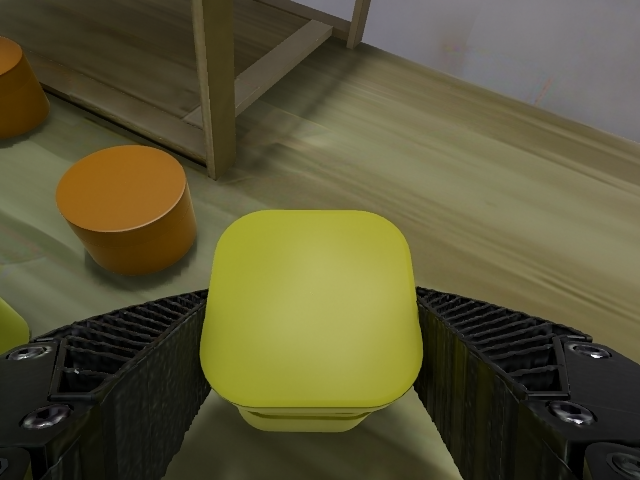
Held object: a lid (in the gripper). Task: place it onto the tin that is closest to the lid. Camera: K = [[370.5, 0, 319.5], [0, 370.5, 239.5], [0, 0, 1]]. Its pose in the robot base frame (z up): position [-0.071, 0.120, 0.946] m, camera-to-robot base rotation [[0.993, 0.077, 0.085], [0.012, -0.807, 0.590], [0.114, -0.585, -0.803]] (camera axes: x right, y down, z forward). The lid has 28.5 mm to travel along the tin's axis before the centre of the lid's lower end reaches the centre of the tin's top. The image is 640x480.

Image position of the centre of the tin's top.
[311, 332]
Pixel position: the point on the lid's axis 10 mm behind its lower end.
[312, 295]
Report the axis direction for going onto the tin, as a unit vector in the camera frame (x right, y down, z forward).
[-0.11, 0.59, 0.80]
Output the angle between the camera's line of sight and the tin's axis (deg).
23
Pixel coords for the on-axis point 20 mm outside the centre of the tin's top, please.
[317, 308]
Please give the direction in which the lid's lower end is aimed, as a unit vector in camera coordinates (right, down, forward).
[-0.01, 0.50, 0.86]
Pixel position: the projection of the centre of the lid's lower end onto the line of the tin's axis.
[321, 296]
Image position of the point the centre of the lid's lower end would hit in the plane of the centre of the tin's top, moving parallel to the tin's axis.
[304, 344]
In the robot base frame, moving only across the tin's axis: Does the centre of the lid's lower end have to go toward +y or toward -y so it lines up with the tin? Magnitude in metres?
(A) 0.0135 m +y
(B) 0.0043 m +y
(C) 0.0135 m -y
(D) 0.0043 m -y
B
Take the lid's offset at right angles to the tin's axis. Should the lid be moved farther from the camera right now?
Yes
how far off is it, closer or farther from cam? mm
closer, 4.7 mm
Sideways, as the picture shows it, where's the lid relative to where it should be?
Too far left
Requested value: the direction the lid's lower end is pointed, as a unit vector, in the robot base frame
[0.10, 0.11, -0.99]
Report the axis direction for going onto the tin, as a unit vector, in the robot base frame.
[0.00, 0.00, -1.00]
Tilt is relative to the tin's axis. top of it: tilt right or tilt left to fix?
right
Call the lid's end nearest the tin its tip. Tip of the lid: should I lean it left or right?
Left.
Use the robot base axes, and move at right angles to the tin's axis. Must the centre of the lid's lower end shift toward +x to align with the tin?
yes
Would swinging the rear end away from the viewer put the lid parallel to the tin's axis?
yes
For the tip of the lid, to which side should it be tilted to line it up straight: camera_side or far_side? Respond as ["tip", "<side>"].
["tip", "camera_side"]
